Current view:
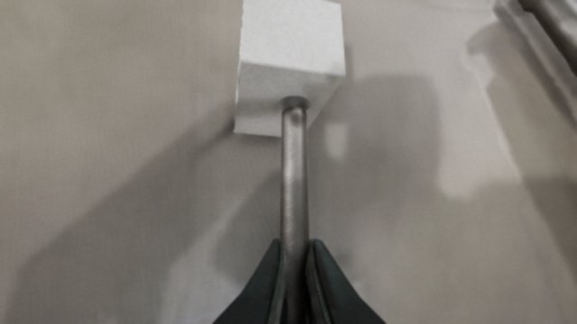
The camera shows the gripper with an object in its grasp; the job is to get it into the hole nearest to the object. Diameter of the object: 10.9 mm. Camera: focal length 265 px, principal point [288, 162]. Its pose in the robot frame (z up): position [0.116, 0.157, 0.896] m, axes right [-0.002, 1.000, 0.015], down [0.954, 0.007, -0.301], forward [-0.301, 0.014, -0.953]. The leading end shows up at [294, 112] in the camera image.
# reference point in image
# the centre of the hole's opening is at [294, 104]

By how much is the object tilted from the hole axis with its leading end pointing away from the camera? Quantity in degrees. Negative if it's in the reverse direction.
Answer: +4
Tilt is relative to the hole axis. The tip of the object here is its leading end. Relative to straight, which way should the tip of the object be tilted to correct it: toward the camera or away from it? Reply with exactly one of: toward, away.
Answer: toward
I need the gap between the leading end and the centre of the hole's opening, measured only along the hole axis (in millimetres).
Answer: 5.6 mm
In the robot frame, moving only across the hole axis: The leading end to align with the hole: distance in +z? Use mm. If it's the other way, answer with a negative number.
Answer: -3.2
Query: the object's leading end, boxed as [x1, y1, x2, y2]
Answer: [281, 105, 306, 118]
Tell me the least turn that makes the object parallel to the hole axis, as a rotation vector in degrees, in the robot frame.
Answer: [0, 4, 0]
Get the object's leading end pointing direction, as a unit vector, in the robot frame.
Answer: [-1.00, 0.00, -0.06]
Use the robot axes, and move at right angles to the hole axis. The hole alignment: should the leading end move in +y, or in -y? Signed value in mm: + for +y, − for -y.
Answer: +0.1
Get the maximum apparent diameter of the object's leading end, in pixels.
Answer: 25 px
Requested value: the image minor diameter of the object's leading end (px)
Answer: 13 px
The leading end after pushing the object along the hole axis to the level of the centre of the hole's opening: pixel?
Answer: [294, 101]
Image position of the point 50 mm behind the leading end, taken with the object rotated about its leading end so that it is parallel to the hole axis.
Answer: [294, 230]
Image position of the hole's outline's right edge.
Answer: [310, 104]
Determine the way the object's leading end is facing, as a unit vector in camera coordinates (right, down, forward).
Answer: [0.00, -0.93, 0.36]
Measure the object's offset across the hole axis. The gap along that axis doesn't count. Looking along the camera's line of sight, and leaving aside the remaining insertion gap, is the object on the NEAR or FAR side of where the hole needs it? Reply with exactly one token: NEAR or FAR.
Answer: NEAR
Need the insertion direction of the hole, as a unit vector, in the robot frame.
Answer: [-1.00, 0.00, 0.00]
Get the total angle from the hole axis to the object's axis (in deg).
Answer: 4°
